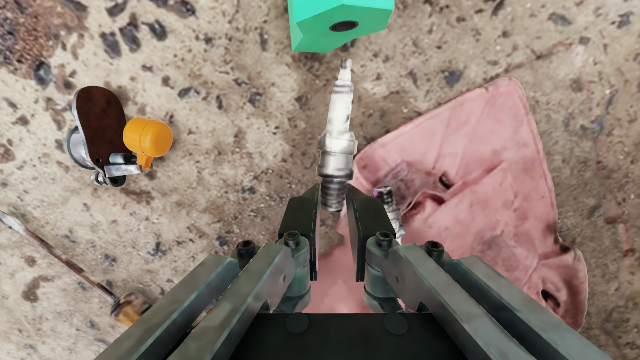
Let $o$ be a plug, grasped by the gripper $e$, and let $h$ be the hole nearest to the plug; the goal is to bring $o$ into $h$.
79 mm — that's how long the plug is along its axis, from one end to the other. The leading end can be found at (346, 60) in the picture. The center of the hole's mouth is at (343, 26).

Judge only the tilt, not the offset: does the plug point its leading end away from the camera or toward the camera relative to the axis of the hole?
away
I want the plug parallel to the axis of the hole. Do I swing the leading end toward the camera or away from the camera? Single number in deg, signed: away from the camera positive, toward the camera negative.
-5.2
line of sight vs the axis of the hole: 72.3°
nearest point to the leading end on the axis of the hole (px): (345, 63)
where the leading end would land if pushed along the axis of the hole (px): (344, 19)
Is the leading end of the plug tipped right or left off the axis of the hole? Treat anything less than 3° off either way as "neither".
right
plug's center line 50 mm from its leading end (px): (333, 159)
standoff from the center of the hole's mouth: 17.9 mm
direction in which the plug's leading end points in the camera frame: [0.12, -0.98, -0.18]
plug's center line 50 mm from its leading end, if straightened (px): (350, 159)
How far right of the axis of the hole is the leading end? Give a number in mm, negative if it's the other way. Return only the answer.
0.6
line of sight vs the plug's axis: 73.4°
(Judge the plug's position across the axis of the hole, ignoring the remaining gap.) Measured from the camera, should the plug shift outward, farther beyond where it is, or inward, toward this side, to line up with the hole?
Outward
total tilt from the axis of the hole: 11.7°
